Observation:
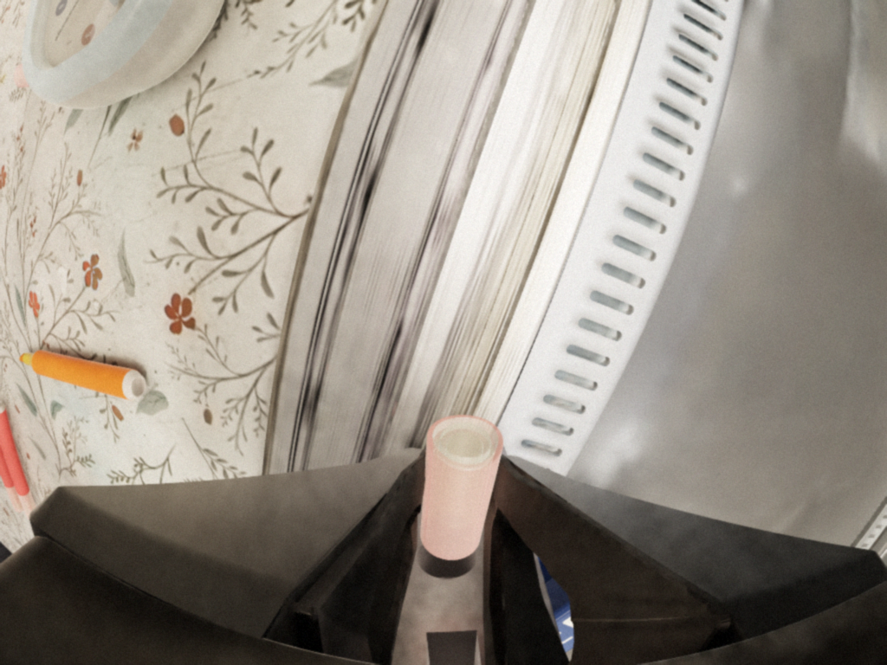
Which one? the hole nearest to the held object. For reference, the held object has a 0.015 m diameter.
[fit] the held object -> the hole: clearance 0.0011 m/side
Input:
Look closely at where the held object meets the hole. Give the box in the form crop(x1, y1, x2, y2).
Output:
crop(330, 360, 630, 660)
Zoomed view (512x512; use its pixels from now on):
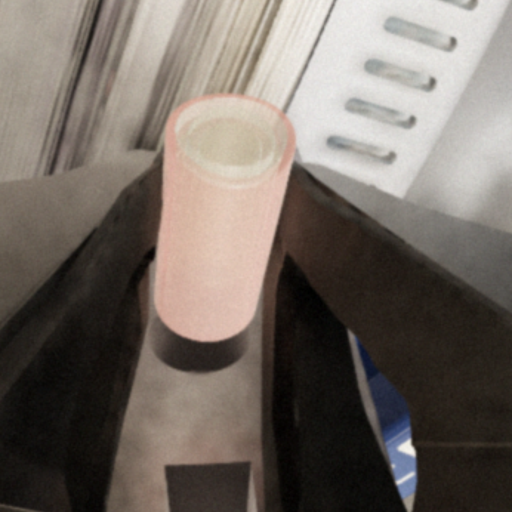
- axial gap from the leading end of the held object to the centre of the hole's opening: 15.8 mm
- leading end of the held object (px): (205, 298)
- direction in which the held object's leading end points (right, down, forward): [-0.07, 0.86, 0.50]
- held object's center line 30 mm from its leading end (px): (227, 164)
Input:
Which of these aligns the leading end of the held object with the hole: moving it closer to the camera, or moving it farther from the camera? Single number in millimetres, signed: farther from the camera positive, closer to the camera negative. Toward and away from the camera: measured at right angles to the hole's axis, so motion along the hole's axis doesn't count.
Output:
6.5
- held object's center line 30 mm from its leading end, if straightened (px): (203, 129)
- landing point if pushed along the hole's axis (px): (206, 363)
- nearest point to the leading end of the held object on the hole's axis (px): (198, 269)
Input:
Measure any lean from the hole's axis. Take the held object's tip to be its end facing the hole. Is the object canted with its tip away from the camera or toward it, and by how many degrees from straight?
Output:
Tip away from the camera, 12.7°
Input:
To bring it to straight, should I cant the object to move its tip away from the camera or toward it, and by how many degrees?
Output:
Tip toward the camera, 12.7°
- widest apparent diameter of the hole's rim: 103 px
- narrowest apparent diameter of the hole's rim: 74 px
